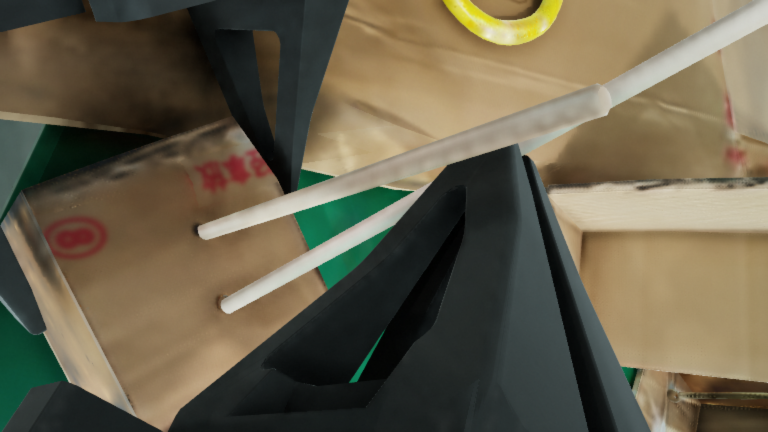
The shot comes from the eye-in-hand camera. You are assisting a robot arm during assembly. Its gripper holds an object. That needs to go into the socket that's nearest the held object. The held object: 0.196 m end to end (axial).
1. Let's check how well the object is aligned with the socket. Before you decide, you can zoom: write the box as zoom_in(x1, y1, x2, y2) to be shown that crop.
zoom_in(170, 260, 300, 390)
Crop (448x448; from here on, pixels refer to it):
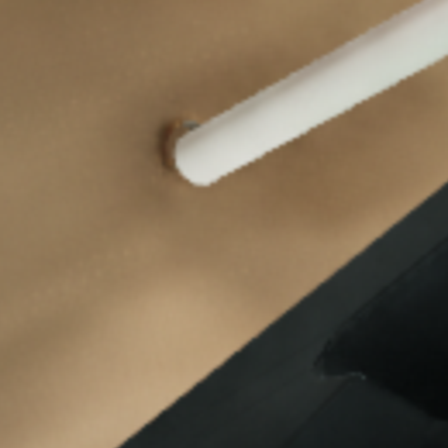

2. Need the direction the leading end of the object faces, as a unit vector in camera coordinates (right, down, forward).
[-0.72, 0.40, 0.56]

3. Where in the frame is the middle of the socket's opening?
[190, 147]

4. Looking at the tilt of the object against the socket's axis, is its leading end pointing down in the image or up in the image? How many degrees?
down, 15 degrees

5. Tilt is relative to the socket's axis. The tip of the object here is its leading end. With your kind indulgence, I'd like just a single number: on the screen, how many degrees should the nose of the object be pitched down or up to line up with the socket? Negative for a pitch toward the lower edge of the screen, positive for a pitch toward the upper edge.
+15°

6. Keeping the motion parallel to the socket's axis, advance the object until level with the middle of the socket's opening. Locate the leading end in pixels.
[173, 162]

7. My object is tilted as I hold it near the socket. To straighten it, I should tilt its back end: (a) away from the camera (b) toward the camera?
b

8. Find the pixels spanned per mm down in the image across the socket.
11.4

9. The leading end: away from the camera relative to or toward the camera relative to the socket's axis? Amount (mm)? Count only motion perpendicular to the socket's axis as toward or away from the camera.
toward, 1.6 mm

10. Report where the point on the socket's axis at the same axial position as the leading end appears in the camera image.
[210, 145]

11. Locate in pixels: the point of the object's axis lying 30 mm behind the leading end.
[415, 38]

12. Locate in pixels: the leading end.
[193, 161]

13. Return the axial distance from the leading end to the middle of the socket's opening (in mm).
4.3 mm
